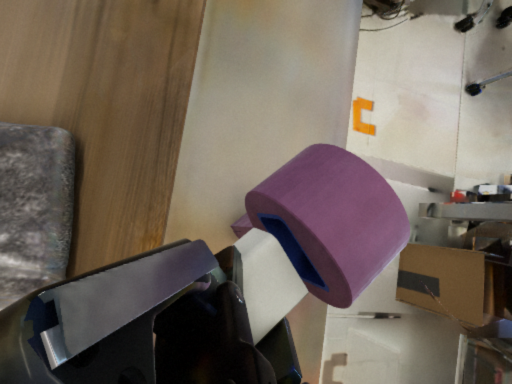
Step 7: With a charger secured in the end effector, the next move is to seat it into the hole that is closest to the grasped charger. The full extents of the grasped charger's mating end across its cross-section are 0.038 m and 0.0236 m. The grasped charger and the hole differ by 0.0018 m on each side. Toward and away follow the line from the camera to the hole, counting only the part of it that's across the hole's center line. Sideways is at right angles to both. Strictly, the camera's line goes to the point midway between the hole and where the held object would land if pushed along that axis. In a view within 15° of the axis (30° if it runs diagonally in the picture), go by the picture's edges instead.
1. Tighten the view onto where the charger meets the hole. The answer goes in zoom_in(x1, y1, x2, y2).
zoom_in(220, 200, 370, 350)
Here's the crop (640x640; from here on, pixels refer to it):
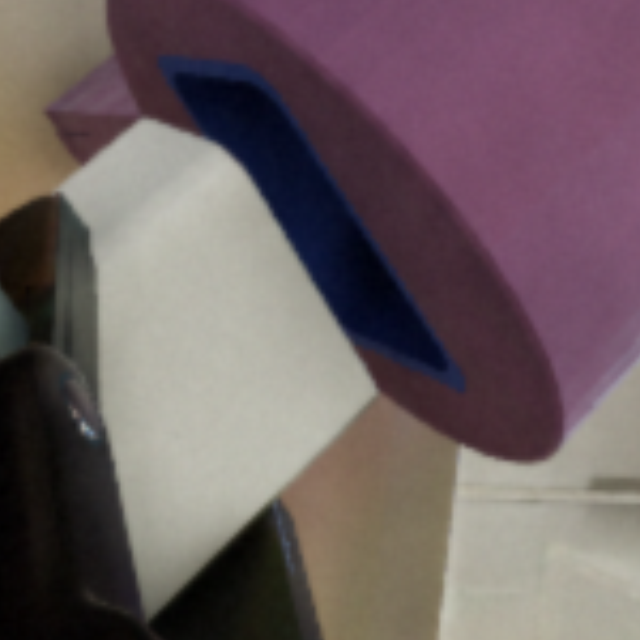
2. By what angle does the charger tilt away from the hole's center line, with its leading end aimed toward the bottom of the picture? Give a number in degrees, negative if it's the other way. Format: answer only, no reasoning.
0
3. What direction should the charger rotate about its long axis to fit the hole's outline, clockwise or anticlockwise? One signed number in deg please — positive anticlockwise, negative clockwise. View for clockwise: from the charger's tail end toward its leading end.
6
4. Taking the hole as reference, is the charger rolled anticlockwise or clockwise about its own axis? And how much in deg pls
6° clockwise
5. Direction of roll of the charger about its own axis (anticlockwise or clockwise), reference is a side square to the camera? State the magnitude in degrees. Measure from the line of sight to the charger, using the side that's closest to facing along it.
31° clockwise
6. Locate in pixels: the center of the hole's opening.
[304, 217]
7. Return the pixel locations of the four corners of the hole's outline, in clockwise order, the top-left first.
[163, 70], [263, 82], [463, 380], [338, 325]
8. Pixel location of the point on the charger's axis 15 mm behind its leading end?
[165, 339]
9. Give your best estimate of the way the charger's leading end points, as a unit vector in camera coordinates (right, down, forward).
[0.75, -0.58, 0.31]
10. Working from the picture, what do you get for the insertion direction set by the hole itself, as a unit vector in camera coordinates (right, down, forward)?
[0.75, -0.58, 0.32]
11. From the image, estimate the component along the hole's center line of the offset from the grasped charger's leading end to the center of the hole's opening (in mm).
7
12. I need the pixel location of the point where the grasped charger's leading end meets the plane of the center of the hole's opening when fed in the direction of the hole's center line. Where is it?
[303, 215]
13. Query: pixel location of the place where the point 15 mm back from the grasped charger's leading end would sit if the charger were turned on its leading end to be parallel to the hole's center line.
[166, 339]
